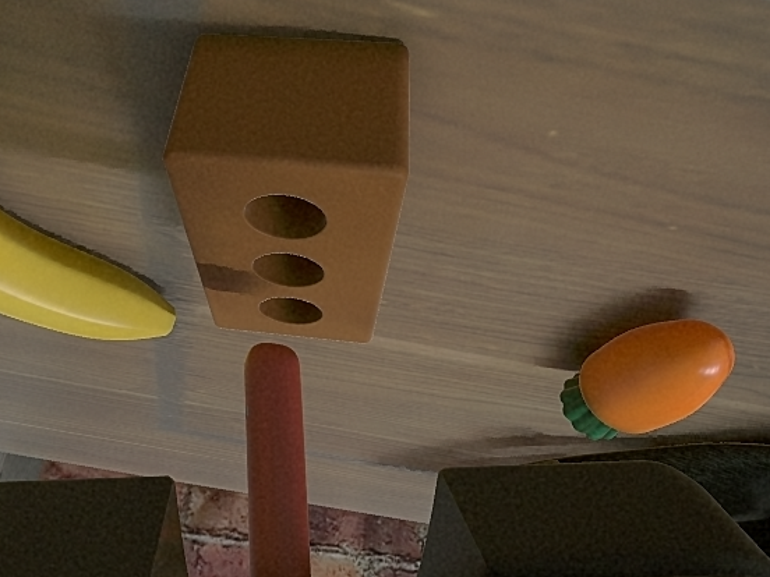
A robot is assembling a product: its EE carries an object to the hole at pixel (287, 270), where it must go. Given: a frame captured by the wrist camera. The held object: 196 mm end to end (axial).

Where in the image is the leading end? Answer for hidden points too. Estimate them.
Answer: x=271, y=347

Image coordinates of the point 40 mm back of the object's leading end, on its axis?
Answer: x=264, y=504

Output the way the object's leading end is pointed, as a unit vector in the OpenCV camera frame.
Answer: [0.04, -0.77, 0.63]

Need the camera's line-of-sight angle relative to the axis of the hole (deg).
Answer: 63 degrees

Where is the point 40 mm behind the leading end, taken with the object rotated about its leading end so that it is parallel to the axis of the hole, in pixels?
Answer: x=249, y=506

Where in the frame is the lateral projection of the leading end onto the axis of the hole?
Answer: x=279, y=334

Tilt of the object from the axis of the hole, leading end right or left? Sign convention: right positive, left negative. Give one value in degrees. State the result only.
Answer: -5

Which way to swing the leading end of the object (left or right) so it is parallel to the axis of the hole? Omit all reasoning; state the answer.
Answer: Right

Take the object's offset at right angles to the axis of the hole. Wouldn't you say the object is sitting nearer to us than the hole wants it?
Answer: No

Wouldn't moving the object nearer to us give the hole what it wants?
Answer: Yes

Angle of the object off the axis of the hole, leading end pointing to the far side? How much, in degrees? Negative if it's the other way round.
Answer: 5

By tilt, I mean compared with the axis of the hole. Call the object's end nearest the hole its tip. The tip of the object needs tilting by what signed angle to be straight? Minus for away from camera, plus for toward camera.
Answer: +5°
